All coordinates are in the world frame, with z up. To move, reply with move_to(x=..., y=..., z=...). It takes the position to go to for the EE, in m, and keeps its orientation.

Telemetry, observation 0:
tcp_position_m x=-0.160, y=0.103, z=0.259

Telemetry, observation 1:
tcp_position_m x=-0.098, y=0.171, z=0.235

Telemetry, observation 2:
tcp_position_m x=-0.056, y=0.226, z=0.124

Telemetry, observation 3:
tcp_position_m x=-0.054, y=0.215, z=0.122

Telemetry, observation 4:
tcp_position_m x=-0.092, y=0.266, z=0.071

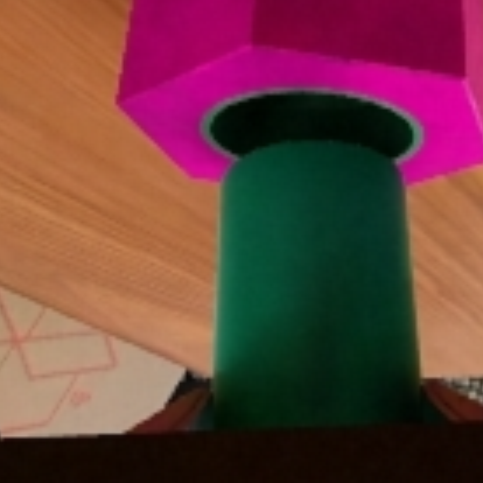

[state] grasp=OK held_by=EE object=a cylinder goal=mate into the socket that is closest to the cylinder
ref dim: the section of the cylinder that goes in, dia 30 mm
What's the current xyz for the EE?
x=-0.092, y=0.266, z=0.071
